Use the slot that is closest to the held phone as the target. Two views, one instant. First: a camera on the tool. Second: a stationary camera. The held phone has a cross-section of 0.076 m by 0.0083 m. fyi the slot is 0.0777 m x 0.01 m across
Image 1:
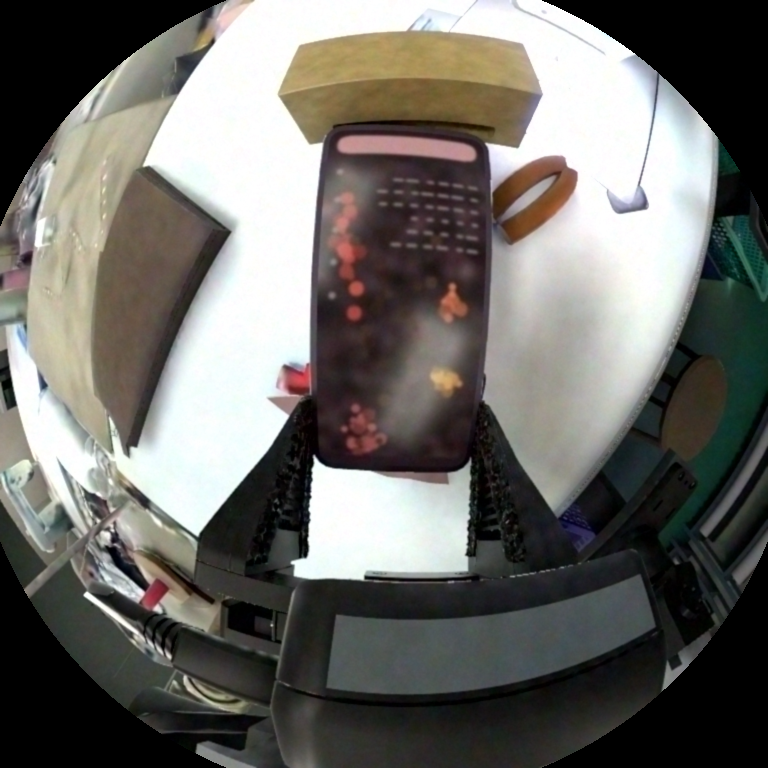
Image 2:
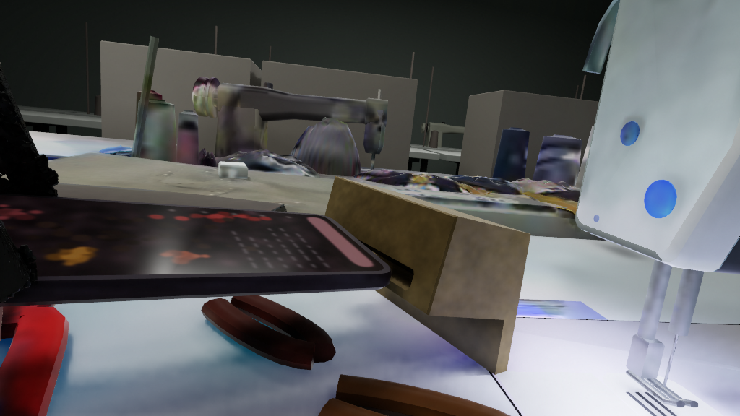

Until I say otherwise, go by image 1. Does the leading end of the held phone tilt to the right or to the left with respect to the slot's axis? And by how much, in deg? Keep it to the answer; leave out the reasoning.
1° left
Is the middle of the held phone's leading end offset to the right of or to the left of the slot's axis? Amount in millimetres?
3 mm left
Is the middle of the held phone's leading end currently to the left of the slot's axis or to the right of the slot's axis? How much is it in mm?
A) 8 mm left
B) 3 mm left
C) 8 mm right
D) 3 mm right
B
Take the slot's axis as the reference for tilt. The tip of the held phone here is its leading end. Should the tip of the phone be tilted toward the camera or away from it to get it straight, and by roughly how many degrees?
Away from the camera, 7°
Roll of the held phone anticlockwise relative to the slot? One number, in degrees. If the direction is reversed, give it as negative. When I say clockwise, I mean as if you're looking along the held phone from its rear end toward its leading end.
-7
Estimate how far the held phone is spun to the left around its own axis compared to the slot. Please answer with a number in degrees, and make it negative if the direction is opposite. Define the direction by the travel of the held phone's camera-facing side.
-7
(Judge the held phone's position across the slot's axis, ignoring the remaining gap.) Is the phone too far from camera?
No
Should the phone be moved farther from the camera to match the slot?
Yes
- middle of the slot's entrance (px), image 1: (413, 126)
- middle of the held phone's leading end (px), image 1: (407, 128)
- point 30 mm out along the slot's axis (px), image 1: (411, 171)
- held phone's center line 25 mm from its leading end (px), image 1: (406, 170)
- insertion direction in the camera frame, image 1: [0.06, -0.99, -0.13]
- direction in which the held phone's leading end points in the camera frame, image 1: [0.04, -0.97, -0.25]
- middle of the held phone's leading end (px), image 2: (358, 246)
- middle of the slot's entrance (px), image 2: (366, 254)
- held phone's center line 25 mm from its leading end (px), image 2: (313, 245)
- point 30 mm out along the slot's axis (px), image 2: (314, 246)
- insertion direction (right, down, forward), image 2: [0.81, 0.18, 0.55]
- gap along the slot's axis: 4 mm
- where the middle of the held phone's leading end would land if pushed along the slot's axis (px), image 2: (365, 248)
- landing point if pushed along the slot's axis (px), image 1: (407, 122)
